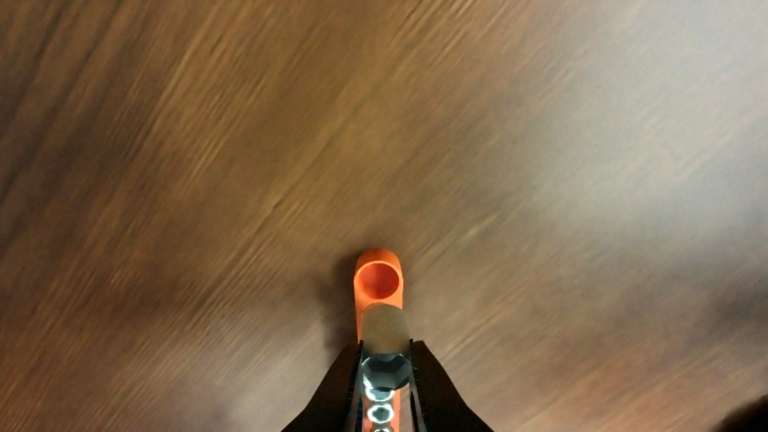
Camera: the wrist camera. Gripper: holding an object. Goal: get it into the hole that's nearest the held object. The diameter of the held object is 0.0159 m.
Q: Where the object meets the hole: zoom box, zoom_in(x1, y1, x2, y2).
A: zoom_in(290, 240, 470, 420)
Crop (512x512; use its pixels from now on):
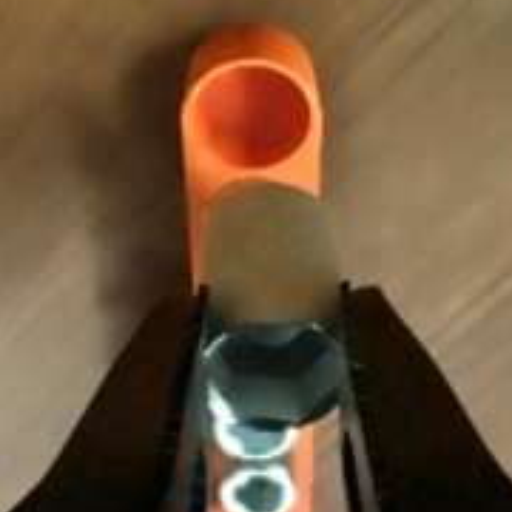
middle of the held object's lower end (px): [270, 234]
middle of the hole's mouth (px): [250, 118]
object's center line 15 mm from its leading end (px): [273, 333]
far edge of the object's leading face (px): [270, 287]
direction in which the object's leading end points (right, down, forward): [-0.02, -0.37, 0.93]
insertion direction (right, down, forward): [-0.02, -0.34, 0.94]
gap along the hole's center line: 18.0 mm
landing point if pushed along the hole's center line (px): [267, 148]
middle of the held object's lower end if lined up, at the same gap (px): [251, 200]
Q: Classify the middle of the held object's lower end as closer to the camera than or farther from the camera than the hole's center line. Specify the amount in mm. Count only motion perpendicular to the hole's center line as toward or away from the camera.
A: 4.8 mm farther
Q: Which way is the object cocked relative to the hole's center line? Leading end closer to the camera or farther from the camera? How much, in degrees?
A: 2 degrees closer
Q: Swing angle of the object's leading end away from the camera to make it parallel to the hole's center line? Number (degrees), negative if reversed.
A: 2
